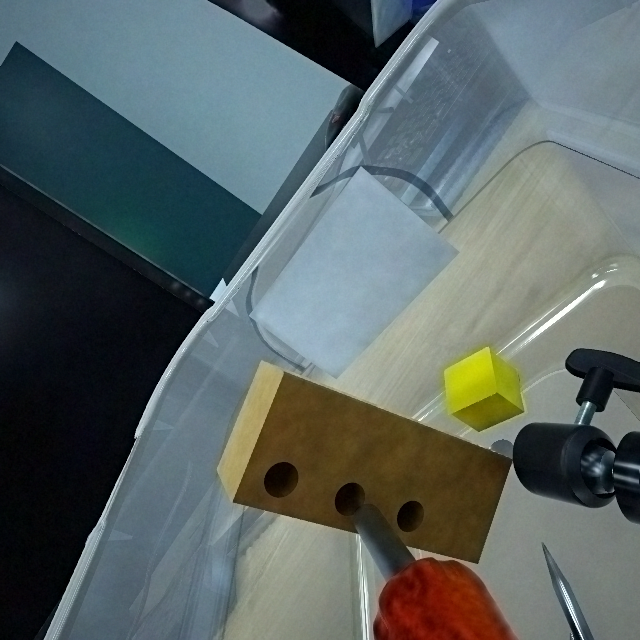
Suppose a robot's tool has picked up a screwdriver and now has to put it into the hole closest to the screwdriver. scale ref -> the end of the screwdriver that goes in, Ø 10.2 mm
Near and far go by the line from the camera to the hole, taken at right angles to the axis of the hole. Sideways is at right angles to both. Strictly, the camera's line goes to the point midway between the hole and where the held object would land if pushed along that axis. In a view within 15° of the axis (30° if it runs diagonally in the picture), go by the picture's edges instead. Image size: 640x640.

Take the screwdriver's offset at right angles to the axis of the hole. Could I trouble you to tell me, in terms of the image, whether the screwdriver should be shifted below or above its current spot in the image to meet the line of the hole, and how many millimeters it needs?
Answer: Above, 0.6 mm
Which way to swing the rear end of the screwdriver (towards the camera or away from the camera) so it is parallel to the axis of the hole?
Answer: away
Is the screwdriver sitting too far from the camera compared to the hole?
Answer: Yes
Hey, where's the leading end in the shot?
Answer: [366, 517]
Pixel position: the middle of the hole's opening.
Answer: [350, 499]
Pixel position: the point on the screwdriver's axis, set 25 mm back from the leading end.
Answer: [390, 554]
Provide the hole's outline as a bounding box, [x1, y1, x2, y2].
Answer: [334, 482, 365, 515]
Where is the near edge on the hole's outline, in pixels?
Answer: [339, 489]
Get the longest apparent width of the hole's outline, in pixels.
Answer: 35
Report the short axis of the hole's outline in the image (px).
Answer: 29
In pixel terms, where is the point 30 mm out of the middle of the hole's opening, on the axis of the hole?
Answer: [391, 539]
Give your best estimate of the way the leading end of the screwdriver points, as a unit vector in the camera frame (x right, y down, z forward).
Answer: [-0.18, -0.01, 0.98]
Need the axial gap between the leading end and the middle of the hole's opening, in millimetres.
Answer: 11.7
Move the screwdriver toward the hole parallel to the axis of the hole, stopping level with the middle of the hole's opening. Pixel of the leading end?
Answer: [351, 503]
